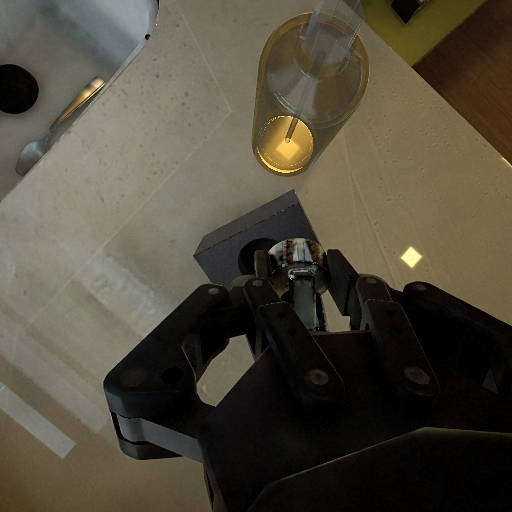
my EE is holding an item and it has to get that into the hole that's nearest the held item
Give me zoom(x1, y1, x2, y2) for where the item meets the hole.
zoom(180, 160, 360, 340)
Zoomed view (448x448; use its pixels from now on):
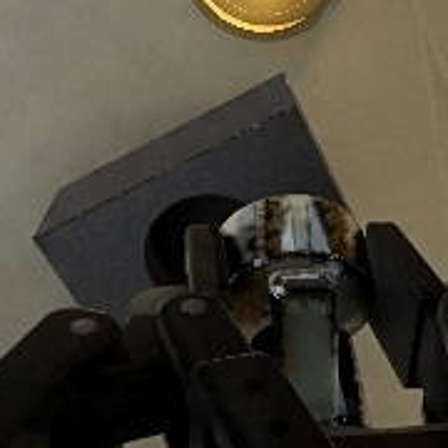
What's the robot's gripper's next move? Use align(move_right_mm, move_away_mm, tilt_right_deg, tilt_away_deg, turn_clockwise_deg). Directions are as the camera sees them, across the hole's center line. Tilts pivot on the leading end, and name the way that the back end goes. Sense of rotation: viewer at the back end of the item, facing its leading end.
align(-20.3, 13.1, 1, -21, 0)
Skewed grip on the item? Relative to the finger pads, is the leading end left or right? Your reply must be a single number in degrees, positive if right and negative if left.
+2
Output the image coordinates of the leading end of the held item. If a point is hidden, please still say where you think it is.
(287, 247)
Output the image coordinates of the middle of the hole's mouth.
(209, 255)
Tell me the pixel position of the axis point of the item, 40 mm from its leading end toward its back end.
(304, 391)
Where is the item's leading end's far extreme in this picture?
(288, 294)
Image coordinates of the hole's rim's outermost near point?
(203, 194)
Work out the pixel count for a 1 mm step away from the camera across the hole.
3.2
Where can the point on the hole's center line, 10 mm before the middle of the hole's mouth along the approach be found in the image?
(208, 271)
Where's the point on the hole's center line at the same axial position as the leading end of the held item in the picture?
(208, 300)
